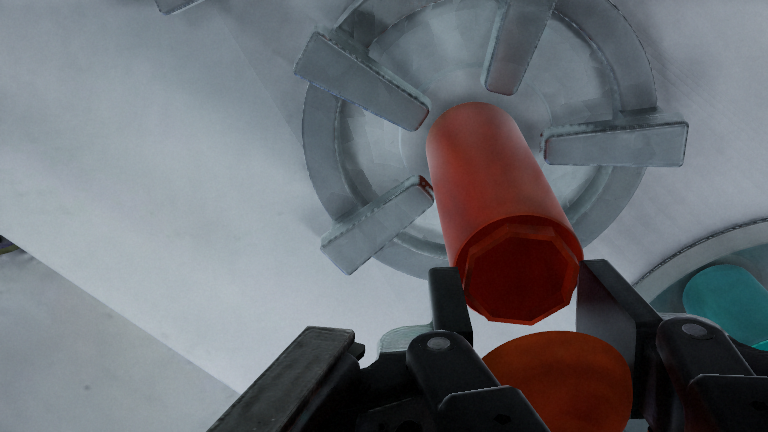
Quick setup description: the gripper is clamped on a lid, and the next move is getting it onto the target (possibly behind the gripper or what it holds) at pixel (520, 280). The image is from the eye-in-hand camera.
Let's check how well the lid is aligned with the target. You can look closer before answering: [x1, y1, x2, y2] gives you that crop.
[330, 82, 680, 432]
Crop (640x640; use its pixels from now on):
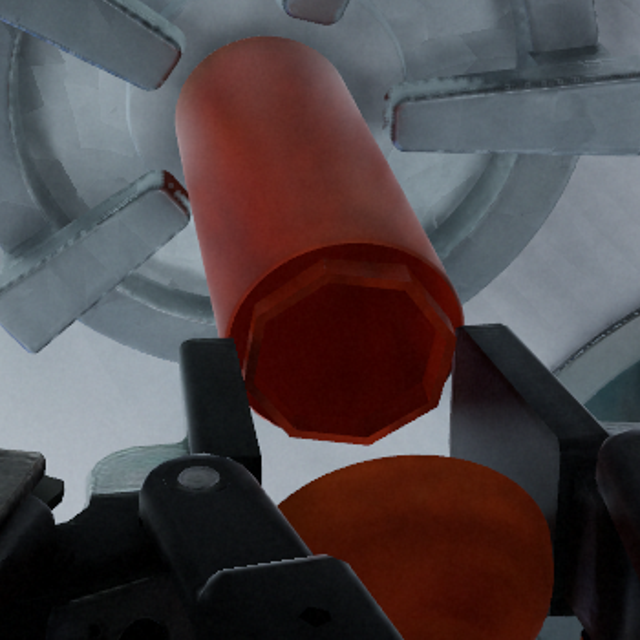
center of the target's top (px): (348, 362)
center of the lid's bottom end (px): (393, 566)
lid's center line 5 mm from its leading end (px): (402, 600)
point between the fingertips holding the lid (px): (339, 395)
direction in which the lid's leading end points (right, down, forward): [0.00, -0.53, 0.85]
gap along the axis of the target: 35 mm
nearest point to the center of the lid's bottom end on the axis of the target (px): (390, 537)
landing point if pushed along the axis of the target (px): (351, 388)
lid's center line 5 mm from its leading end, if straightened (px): (400, 599)
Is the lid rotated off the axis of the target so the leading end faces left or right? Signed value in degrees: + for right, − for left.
-2
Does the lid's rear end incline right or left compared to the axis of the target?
right
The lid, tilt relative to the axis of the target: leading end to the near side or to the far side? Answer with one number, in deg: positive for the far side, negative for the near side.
-4
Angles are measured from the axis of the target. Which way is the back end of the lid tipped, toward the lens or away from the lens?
Away from the lens
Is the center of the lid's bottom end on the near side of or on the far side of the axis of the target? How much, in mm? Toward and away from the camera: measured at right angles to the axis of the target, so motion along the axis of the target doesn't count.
far side, 4 mm
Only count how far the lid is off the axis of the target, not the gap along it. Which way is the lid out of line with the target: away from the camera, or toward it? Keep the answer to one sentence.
It is out of line away from the camera.
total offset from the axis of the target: 4 mm
